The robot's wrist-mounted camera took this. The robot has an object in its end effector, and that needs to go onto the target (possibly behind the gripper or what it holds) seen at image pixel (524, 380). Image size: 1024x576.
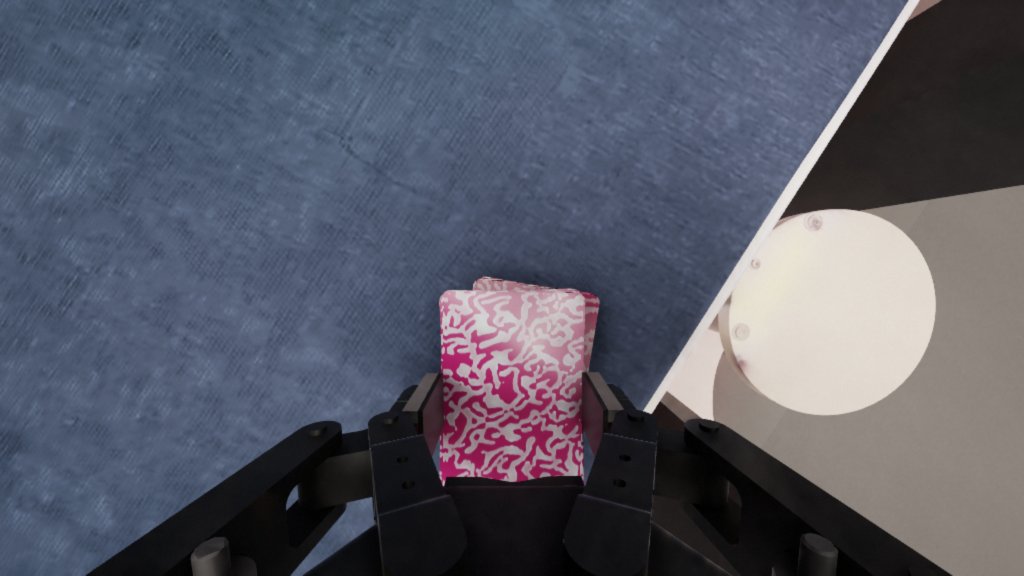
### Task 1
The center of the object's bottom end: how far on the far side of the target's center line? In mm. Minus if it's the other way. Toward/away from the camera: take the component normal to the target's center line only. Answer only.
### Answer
+0.4
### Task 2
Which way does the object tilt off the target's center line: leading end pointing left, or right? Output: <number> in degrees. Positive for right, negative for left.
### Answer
0
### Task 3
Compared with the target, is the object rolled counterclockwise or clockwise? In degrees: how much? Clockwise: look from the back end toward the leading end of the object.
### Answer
counterclockwise, 10 deg
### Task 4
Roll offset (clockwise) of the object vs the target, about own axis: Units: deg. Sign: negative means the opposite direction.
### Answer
-10
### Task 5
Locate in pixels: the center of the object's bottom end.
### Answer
(514, 392)
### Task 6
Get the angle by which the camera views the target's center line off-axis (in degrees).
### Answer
18 deg
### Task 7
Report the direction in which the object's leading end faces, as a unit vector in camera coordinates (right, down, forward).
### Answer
[-0.01, -0.06, 1.00]
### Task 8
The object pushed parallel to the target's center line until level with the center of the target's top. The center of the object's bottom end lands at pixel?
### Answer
(514, 382)
